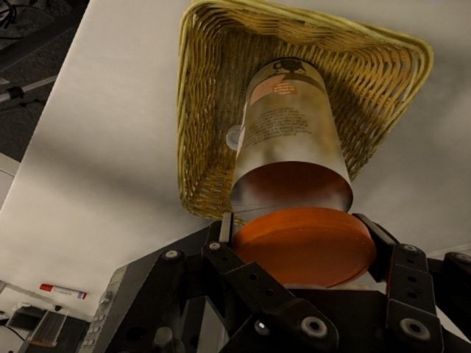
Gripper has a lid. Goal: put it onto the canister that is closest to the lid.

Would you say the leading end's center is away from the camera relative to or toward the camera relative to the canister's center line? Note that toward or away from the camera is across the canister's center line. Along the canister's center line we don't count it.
away
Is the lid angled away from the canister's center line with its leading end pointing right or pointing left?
left
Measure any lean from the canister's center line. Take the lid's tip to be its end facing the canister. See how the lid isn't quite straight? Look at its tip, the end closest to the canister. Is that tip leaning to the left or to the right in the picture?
Left
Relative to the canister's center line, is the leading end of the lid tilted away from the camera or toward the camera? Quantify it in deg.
away, 3 degrees
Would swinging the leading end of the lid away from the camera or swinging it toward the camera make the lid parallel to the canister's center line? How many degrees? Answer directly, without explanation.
toward, 3 degrees
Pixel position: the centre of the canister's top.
[288, 204]
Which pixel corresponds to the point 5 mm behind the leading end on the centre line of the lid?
[298, 258]
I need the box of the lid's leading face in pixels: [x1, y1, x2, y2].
[228, 206, 369, 279]
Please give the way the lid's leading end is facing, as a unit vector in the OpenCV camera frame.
[0.00, -0.69, 0.72]
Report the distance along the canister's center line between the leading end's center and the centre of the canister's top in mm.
26 mm
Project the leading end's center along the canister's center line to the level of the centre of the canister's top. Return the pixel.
[294, 211]
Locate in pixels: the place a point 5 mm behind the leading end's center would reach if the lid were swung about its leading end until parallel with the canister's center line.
[297, 258]
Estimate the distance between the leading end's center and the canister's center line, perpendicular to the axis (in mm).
9 mm
